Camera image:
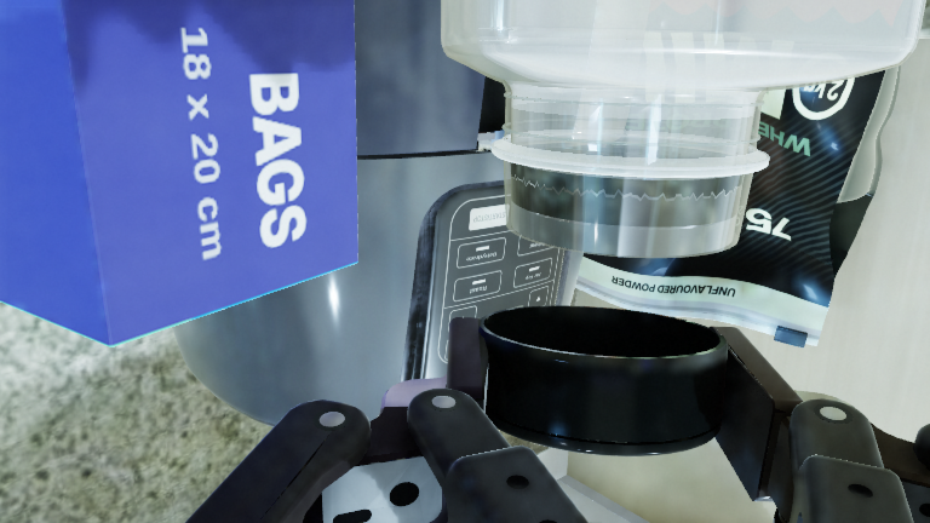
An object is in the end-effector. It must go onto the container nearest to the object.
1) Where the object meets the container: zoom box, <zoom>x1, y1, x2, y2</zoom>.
<zoom>430, 53, 900, 523</zoom>
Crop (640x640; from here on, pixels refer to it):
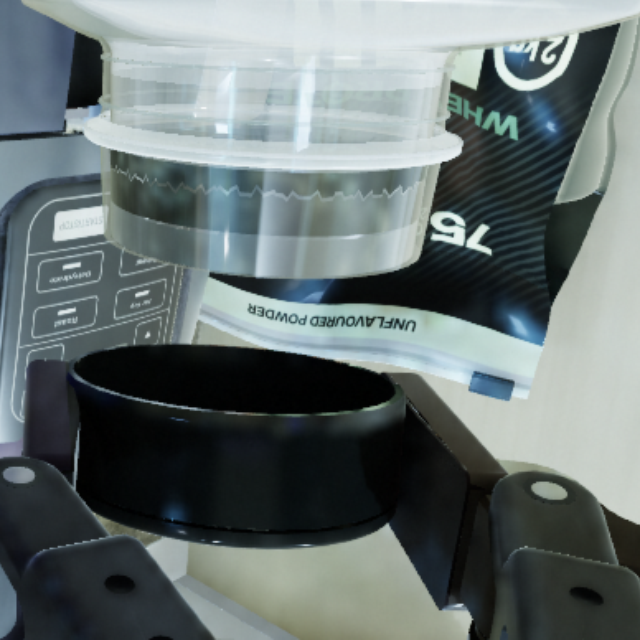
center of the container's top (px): x=257, y=237
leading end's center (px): x=229, y=374
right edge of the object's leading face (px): x=405, y=387
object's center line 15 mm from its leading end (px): x=224, y=462
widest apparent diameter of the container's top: 318 px
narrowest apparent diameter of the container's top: 69 px
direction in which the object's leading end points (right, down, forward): [0.04, -0.99, -0.12]
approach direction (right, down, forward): [0.02, -0.96, -0.28]
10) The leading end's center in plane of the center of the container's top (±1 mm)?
no
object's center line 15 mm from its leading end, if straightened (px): x=223, y=457
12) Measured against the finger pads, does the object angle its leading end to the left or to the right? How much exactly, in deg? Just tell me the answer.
right, 0.3°
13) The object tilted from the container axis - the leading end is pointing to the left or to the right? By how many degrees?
left, 0.9°
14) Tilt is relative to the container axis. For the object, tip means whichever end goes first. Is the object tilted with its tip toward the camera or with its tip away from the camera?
It's tilted 9.1° with its tip away from the camera.
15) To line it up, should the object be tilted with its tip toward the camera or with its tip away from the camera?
Tilt it 9.1° with its tip toward the camera.
